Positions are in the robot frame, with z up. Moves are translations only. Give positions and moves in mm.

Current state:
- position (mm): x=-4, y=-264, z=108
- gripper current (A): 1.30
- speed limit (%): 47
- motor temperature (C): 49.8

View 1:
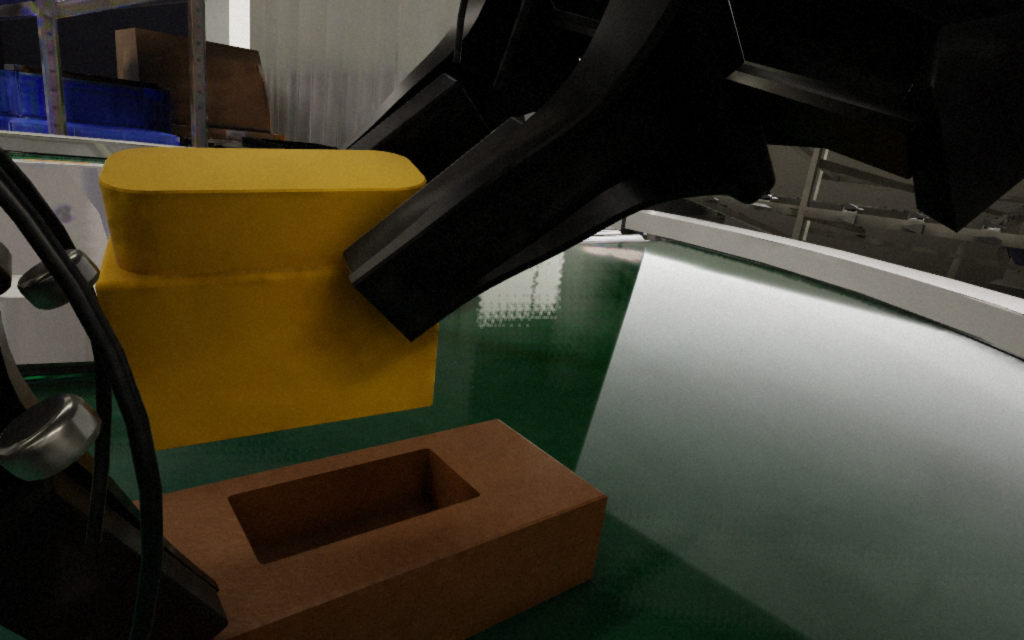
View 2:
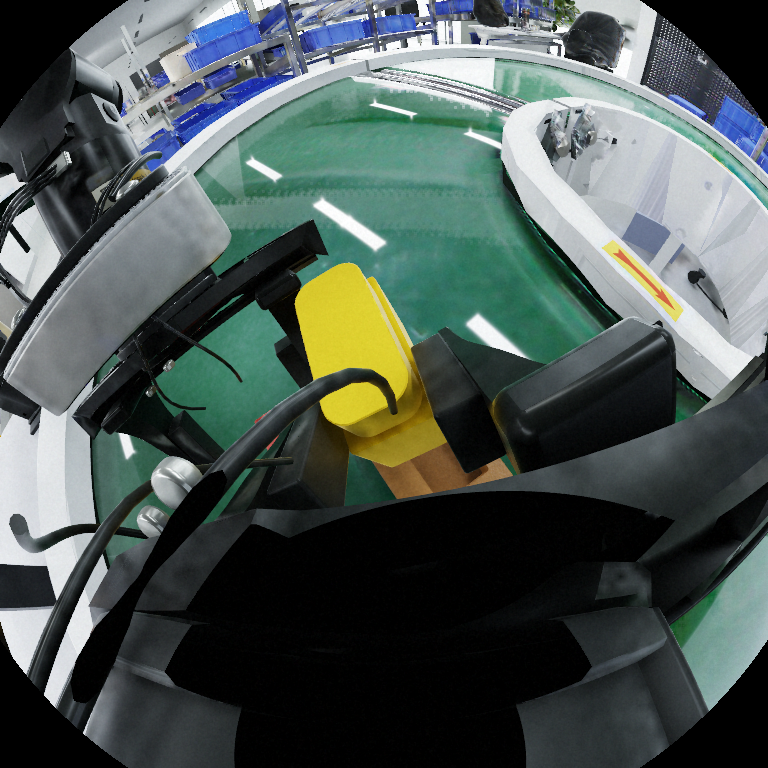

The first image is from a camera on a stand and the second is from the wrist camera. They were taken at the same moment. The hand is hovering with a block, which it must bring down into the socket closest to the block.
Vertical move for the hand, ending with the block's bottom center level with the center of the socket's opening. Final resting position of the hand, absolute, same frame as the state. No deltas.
x=-4, y=-264, z=68
